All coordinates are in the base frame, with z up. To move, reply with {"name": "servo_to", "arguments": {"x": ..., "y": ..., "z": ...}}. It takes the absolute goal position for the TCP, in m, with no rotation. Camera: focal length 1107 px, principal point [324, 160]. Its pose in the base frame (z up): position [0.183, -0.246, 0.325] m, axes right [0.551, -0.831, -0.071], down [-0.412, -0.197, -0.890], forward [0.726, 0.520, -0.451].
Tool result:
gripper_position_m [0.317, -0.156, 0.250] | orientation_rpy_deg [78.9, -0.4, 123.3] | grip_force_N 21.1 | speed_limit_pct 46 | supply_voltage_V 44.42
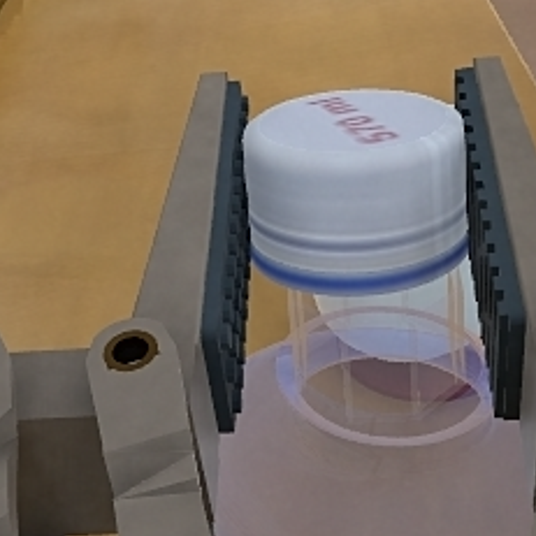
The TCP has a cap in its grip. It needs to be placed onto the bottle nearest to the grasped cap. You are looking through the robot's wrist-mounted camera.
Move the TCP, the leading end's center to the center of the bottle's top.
{"name": "servo_to", "arguments": {"x": 0.316, "y": -0.159, "z": 0.246}}
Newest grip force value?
21.1 N
